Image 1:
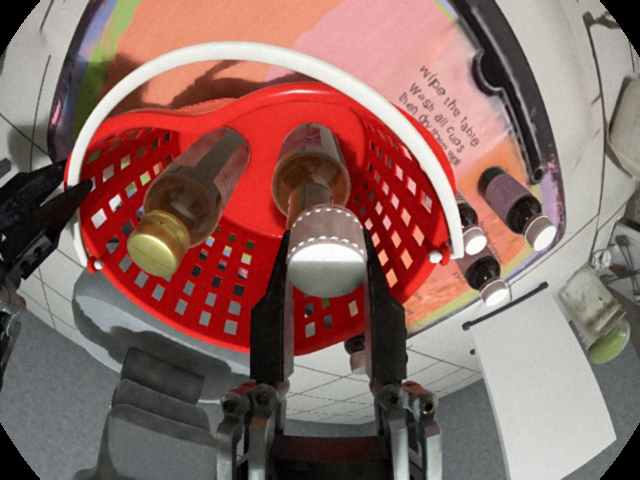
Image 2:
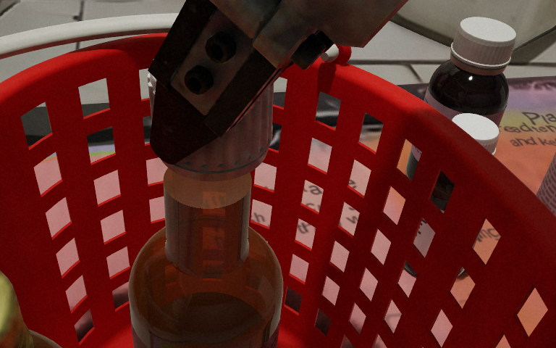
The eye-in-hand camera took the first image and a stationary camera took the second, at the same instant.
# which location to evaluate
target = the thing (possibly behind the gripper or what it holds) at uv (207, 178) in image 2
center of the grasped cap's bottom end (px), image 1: (327, 232)
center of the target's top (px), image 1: (311, 231)
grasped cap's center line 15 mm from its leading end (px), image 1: (327, 255)
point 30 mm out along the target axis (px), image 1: (311, 278)
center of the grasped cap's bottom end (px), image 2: (213, 145)
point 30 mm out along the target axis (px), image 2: (209, 83)
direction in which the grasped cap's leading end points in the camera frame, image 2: [-0.05, 0.74, 0.67]
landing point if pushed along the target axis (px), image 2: (213, 161)
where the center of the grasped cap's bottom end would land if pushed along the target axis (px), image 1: (326, 224)
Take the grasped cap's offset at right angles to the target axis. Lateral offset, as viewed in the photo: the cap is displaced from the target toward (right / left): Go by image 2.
Right
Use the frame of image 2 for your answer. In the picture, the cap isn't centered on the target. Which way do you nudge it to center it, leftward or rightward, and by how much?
Leftward, 1 mm
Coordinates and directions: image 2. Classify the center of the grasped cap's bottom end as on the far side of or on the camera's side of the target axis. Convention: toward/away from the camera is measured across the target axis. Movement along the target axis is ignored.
far side
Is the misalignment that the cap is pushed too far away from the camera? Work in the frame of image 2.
Yes
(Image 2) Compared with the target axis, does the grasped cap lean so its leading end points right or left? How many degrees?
2 degrees right
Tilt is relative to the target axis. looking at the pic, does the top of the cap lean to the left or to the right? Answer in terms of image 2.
left
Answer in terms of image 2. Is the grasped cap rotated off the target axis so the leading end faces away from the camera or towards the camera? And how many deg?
3 degrees away
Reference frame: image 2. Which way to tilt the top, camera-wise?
Away from the camera.
